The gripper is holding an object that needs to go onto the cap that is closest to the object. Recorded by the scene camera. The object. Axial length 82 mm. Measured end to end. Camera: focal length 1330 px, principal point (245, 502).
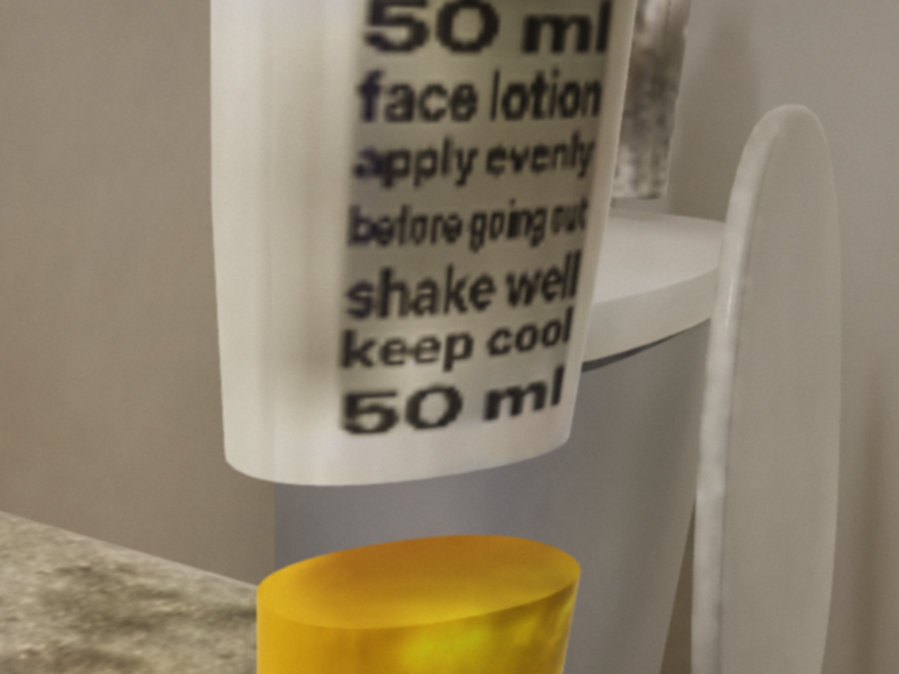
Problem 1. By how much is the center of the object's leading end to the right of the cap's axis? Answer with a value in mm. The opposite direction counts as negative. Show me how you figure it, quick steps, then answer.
Leading end at (402, 442), cap at (423, 577)
Gap along the axis ≈ 15.9 mm
Pushed straight on, it lands at (391, 584)
Its miss has a component of 31.4 px to the left
Scale that way ≈ 9.35 px/mm
Offset = 31.4 / 9.35 = 3.4 mm
Answer: -3.4
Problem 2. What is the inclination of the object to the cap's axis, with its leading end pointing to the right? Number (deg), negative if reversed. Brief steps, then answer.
Leading end at (402, 442)
30 mm back along its center line: (422, 142)
If it were straight, that would be at (426, 142)
The difference has a component of 4.0 px to the left
At about 10.62 px/mm, that's 4.0 / 10.62 = 0.4 mm
Its tail end leans asin(0.4 / 30) = 1° that way, so its leading end points to the right
Answer: 1
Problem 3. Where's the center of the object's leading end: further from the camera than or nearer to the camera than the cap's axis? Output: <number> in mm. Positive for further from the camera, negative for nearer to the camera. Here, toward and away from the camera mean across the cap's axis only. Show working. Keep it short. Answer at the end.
Leading end at (402, 442), cap at (423, 577)
Gap along the axis ≈ 15.9 mm
Pushed straight on, it lands at (391, 584)
Its miss has a component of 9.7 px nearer to the camera
Scale that way ≈ 3.72 px/mm
Offset = 9.7 / 3.72 = 2.6 mm
Answer: -2.6
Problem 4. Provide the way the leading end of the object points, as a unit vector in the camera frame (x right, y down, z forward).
[-0.02, 0.93, 0.36]
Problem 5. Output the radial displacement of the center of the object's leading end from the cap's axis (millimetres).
4.3 mm
